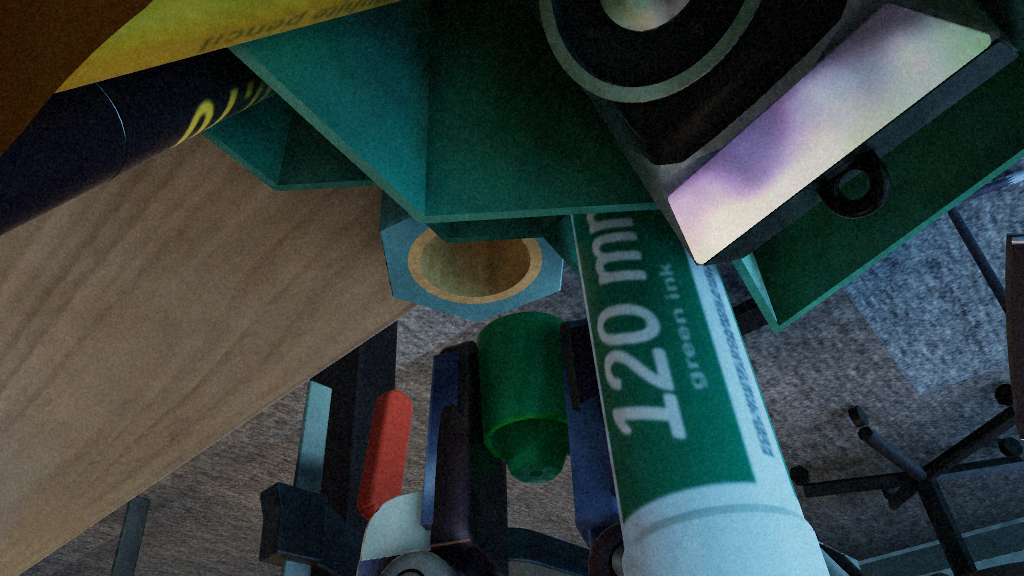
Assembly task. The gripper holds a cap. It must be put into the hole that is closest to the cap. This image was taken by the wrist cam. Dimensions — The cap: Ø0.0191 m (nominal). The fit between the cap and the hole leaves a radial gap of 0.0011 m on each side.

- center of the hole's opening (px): [475, 262]
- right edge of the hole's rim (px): [530, 260]
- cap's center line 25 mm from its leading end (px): [535, 463]
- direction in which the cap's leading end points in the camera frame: [-0.05, -0.77, 0.64]
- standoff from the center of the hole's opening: 13.6 mm
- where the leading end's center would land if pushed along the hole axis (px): [521, 286]

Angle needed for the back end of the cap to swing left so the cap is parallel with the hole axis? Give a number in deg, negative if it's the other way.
-0.2

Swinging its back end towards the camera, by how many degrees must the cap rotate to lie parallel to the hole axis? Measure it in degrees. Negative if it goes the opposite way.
-1.0

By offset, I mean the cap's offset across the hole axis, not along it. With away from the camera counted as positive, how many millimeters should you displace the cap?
-7.9 mm
